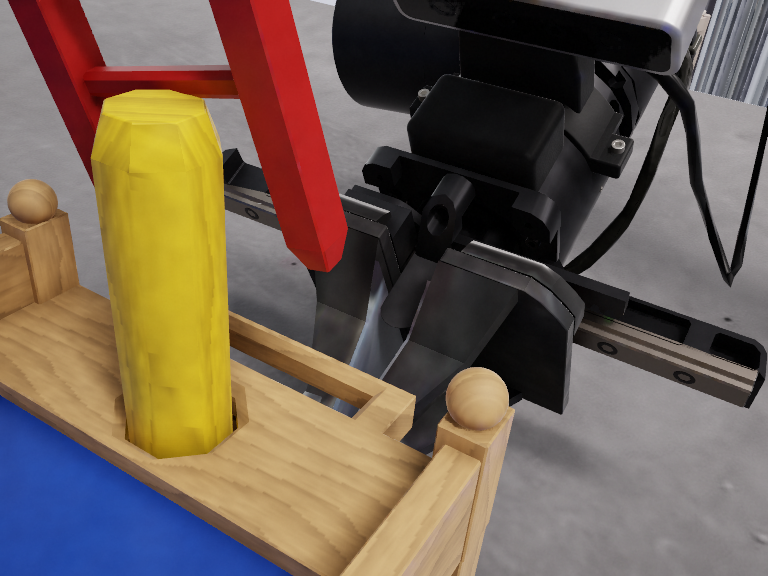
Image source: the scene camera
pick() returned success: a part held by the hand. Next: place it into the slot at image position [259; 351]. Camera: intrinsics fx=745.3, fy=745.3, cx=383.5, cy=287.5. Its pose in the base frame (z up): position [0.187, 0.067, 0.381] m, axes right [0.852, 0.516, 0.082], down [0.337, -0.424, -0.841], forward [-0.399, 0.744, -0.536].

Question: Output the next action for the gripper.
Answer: Tilt the part's top 16° right, pivoting on its bottom. Shift the part 5 mm right and 7 mm farther from the camera. Then slide it straight in.

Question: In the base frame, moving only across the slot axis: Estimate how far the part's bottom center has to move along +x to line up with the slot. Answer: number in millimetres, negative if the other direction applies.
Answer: -1

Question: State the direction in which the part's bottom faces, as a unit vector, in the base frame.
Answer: [0.22, 0.17, -0.96]

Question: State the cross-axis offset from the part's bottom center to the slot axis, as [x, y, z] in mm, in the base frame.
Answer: [-0.6, 8.2, 0.0]

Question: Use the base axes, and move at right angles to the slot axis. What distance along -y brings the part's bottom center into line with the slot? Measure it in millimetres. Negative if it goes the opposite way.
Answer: -8

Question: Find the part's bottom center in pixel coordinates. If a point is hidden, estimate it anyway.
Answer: [229, 250]

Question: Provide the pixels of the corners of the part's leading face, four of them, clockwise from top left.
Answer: [129, 243], [147, 229], [346, 258], [329, 275]

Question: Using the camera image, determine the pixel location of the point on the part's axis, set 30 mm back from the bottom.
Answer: [164, 75]

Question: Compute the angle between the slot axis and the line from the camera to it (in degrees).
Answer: 52°

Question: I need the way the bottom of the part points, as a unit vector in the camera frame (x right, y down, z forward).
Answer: [0.19, 0.81, 0.55]
